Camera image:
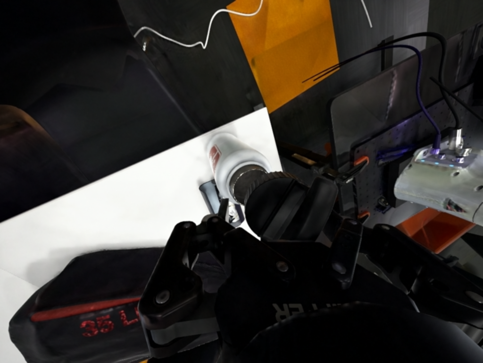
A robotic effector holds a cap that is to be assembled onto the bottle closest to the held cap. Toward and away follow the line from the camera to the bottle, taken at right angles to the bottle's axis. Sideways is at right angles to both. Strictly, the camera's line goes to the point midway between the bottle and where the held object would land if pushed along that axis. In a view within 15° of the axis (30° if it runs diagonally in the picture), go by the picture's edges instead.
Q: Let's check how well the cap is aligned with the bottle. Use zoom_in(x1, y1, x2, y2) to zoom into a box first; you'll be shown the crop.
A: zoom_in(200, 130, 340, 270)
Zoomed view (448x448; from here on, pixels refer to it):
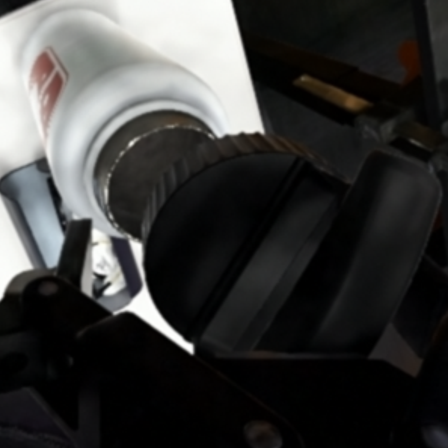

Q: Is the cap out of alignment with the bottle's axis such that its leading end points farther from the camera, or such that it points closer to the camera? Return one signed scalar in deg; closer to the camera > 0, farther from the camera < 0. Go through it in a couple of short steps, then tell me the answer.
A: If it were straight, the cap would be seen about 42° from end-on
It's seen about 29° from end-on
Its rear end leans 42 - 29 = 13° closer to the camera, so its leading end points farther from the camera
Answer: -13

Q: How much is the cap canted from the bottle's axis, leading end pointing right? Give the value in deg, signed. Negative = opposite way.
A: +9

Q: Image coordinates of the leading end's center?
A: (243, 228)

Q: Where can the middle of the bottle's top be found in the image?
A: (170, 188)

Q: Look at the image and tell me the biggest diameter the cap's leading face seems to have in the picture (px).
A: 205

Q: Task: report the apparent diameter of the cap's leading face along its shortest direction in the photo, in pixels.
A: 181

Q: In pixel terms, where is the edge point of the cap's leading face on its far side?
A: (295, 298)

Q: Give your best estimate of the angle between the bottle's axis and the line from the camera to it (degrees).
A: 34

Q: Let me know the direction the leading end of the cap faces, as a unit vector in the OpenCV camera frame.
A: [0.00, -0.32, 0.95]

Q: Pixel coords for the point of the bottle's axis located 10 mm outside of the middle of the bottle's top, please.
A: (178, 199)

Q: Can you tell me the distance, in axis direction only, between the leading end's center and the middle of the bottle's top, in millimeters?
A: 47.6

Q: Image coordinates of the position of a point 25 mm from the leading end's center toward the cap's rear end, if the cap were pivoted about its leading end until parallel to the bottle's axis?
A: (282, 272)

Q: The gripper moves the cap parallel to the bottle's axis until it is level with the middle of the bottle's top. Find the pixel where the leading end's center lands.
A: (191, 170)

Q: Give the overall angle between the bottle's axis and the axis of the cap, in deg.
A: 16
